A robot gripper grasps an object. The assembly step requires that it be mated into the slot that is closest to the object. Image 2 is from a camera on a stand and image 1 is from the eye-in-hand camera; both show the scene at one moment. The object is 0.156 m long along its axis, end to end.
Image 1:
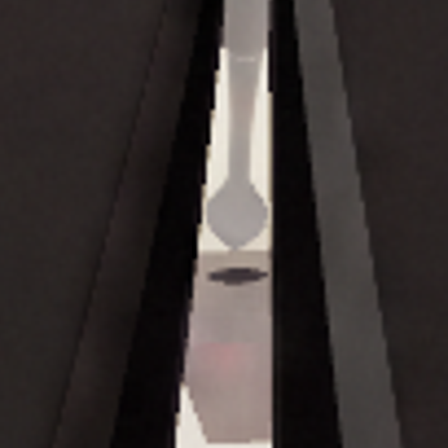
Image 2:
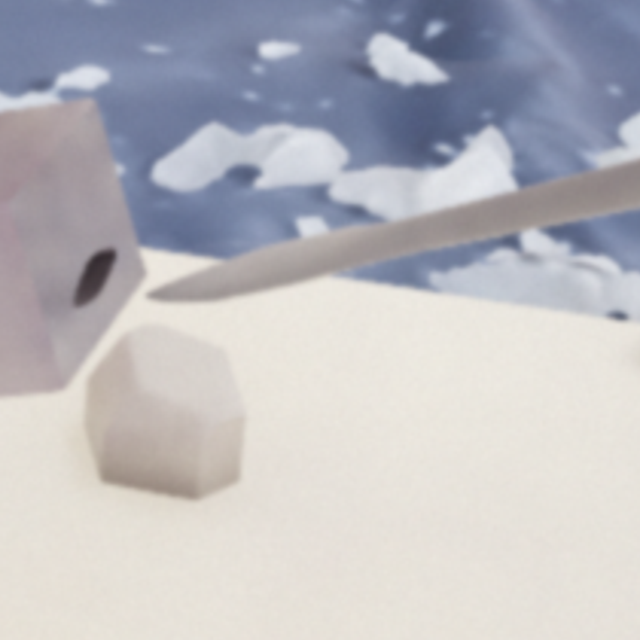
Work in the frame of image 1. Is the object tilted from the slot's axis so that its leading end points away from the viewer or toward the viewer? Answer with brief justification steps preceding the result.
If it were straight, the object would be seen about 33° from end-on
It's seen about 22° from end-on
Its rear end leans 33 - 22 = 11° toward the viewer, so its leading end points away from the viewer
Answer: away

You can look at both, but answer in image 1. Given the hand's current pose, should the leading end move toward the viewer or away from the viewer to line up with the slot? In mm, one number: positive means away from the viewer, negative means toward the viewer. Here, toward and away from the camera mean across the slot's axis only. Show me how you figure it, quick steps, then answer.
Image 1: leading end at (234, 250), slot at (236, 276)
Image 2: leading end at (146, 295), slot at (94, 276)
Let g be the gap along the axis, d the offset away from image 1's camera, and s the offset to the right in image 1
s ≈ 0.6 mm
In image 1 it looks 3.1 mm out along the axis: 0.52 g + 0.85 d = 3.1
In image 2 it looks 3.1 mm out along the axis: 0.91 g + 0.26 d - 0.32 s = 3.1
Solving: g = 3.1 mm, d = 1.7 mm
Answer: -1.7

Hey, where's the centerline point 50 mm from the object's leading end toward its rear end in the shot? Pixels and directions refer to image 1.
(246, 30)

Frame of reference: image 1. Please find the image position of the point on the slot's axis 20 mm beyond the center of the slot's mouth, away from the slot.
(212, 184)

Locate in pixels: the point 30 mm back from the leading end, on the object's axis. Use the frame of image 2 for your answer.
(552, 206)

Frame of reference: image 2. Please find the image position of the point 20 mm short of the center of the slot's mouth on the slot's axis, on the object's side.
(387, 240)

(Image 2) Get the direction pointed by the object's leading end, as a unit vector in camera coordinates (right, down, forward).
[-0.78, 0.22, 0.58]

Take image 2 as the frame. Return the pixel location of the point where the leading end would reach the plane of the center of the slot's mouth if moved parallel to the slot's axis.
(101, 300)

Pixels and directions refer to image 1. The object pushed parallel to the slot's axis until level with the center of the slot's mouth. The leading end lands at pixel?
(238, 263)
